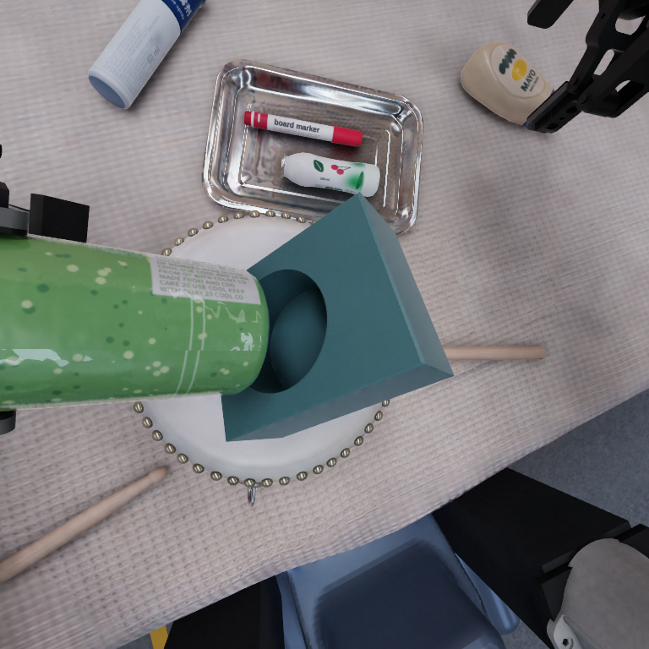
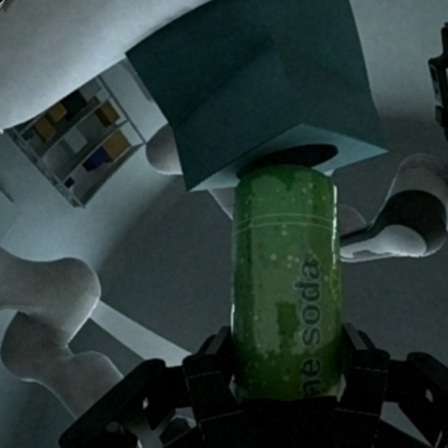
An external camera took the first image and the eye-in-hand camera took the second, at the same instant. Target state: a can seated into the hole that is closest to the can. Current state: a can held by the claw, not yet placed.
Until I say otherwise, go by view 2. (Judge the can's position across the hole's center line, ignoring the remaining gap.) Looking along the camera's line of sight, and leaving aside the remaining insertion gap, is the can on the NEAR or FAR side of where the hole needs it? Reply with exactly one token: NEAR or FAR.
NEAR

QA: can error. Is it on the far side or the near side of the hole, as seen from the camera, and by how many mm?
Near side, 4 mm

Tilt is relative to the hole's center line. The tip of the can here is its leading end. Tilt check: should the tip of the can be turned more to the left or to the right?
left

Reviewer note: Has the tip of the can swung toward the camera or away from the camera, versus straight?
The tip has swung 17° away from the camera.

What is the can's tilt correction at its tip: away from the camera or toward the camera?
The tip needs 17° toward the camera.
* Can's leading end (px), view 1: (246, 331)
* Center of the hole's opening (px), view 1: (274, 329)
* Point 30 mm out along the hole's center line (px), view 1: (225, 313)
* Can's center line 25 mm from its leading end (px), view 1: (190, 328)
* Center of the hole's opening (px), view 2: (287, 163)
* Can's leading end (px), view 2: (285, 184)
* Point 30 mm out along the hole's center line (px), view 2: (301, 212)
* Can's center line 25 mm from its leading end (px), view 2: (285, 226)
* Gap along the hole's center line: 12 mm
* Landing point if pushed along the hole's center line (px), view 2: (279, 164)
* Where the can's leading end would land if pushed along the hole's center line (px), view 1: (265, 336)
